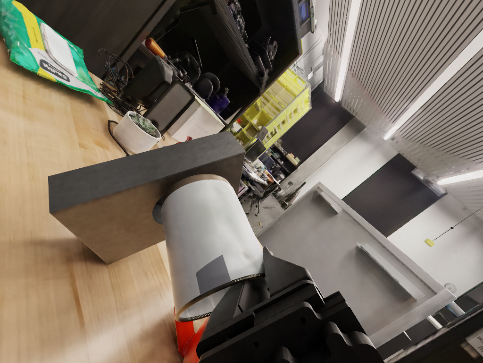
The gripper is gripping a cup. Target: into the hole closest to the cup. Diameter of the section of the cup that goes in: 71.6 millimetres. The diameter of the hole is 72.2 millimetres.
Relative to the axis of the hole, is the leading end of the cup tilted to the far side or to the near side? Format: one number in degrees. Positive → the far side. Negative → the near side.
4
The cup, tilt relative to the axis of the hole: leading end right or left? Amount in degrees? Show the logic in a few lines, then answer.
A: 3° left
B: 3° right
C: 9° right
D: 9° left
Leading end at [198, 197]
50 mm back along its center line: [211, 241]
If it were straight, that would be at [220, 239]
The difference has a component of 9.5 px left
At about 1.19 px/mm, that's 9.5 / 1.19 = 8.0 mm
Its tail end leans asin(8.0 / 50) = 9° that way, so its leading end points right
Final answer: C
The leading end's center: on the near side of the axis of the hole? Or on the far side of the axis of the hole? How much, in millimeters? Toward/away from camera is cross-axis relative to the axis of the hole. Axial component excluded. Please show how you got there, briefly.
Leading end at [198, 197], hole at [187, 204]
Gap along the axis ≈ 9.0 mm
Pushed straight in, it lands at [194, 190]
Its miss has a component of 9.2 px to the near side
Scale that way ≈ 0.53 px/mm
Offset = 9.2 / 0.53 = 17.4 mm
Final answer: 17.4 mm to the near side
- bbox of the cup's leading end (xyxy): [162, 172, 230, 217]
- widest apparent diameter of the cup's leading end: 70 px
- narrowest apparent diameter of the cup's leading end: 41 px
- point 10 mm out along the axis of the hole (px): [191, 211]
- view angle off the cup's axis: 53°
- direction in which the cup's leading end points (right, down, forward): [-0.36, -0.72, 0.60]
